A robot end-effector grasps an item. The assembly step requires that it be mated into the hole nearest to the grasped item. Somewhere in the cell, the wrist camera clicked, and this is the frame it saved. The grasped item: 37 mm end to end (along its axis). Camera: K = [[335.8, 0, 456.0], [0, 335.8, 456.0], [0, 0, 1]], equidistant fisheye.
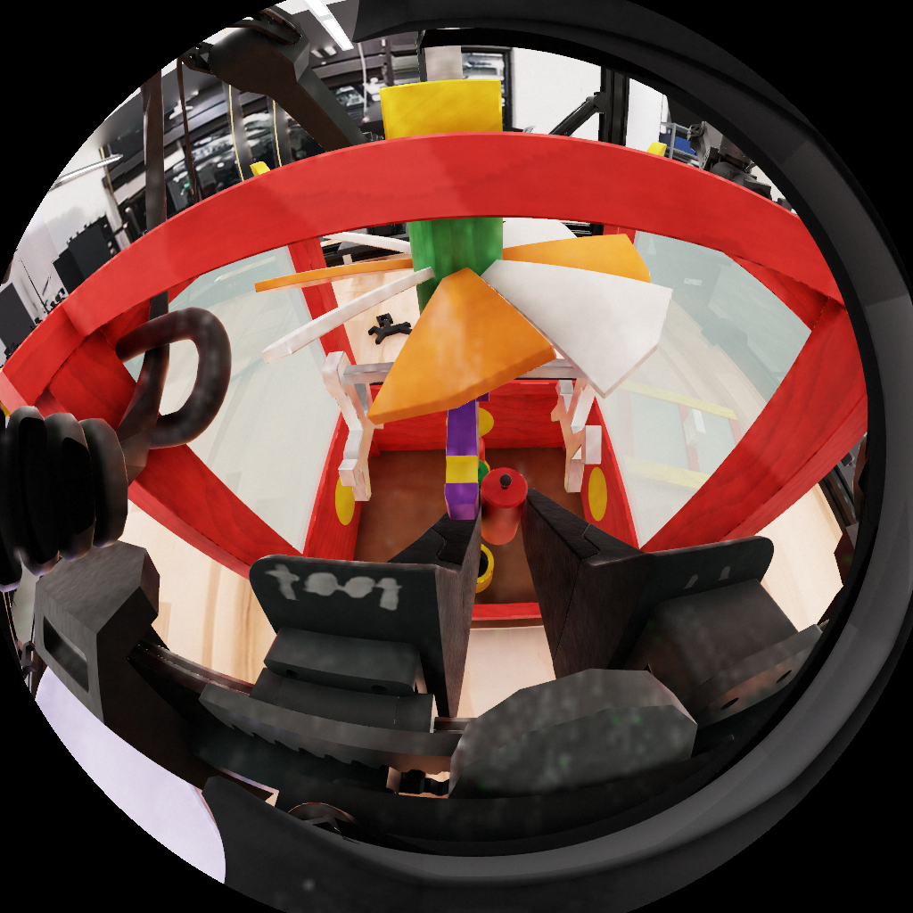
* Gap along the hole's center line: 24.3 mm
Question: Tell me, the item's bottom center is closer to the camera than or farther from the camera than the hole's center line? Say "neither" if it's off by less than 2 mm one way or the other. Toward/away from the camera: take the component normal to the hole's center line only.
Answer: Farther
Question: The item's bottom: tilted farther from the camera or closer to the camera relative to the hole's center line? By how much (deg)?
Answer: Farther, 1°
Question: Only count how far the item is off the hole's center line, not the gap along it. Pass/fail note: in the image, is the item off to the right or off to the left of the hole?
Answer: Off to the right
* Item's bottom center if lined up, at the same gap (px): (469,542)
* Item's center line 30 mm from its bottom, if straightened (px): (502,487)
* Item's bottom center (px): (497,528)
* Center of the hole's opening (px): (471,562)
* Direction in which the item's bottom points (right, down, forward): [0.04, 0.57, 0.82]
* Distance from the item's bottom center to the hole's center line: 12.0 mm
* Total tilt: 2°
